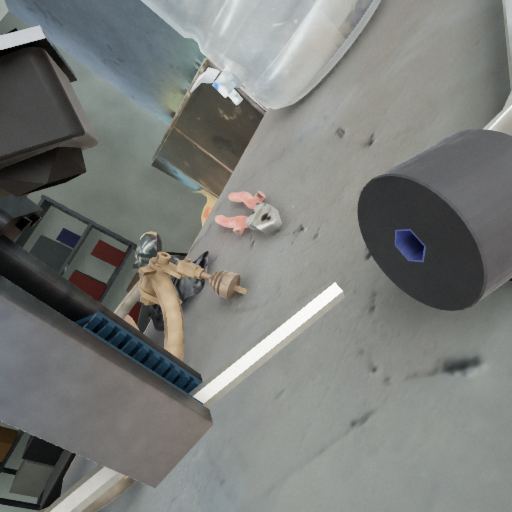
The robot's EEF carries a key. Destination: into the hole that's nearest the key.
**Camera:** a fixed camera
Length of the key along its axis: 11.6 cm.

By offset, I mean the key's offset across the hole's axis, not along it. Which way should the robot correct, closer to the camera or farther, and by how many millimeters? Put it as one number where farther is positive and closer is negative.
-5.5 mm

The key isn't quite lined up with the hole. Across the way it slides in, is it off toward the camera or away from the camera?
away

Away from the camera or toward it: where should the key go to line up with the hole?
Toward it

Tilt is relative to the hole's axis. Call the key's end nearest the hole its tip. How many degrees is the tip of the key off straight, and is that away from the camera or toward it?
6.2°, toward the camera

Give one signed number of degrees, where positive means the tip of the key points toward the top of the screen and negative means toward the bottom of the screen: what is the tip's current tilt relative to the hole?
6.6
